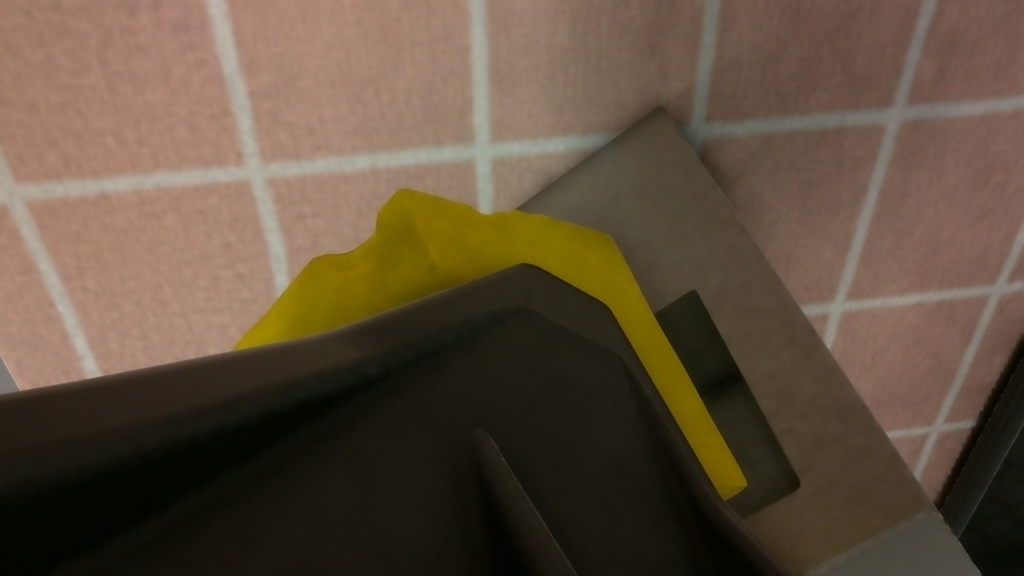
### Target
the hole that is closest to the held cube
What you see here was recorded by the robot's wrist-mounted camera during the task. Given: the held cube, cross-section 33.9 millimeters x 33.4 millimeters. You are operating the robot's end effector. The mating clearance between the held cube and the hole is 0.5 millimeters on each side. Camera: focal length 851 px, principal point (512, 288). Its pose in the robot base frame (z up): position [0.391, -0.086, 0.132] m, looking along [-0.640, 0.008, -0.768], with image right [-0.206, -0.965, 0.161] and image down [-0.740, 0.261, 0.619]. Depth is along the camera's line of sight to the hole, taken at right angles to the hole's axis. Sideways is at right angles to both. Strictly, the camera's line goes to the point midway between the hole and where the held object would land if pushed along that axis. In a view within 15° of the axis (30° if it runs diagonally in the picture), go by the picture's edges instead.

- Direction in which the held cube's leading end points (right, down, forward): [0.67, 0.14, 0.73]
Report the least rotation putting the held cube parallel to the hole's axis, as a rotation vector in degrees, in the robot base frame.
[-9, 20, -15]
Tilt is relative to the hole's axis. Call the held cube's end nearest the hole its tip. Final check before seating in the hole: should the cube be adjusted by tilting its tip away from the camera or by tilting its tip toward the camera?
It should be adjusted by tilting its tip 14° toward the camera.
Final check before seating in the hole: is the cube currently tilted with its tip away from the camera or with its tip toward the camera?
It is tilted with its tip 14° away from the camera.
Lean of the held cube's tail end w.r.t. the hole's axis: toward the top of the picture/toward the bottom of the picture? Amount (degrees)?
Down, 23°
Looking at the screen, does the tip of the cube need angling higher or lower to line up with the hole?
Lower
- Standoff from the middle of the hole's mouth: 10 mm
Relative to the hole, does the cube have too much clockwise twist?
Yes.
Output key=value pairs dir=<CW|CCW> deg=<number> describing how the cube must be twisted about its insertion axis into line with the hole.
dir=CCW deg=4
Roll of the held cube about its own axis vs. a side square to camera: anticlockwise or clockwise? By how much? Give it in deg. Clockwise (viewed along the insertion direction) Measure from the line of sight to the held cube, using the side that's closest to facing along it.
Anticlockwise, 32°
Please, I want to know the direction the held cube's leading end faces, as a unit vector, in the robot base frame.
[-0.71, -0.60, -0.36]
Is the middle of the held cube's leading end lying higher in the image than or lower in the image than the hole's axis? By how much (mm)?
Lower, 3 mm
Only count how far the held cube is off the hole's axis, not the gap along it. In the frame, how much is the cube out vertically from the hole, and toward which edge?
3 mm, toward the bottom edge
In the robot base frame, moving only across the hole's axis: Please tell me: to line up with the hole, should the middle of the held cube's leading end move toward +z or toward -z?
-z
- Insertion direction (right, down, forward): [0.58, 0.57, 0.58]
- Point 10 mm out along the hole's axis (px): (584, 406)
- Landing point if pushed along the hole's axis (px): (616, 463)
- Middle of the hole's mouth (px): (626, 444)
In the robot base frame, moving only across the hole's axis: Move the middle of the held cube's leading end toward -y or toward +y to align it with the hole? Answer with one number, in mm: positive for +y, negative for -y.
-2
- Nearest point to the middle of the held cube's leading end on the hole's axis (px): (584, 406)
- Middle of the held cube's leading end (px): (574, 425)
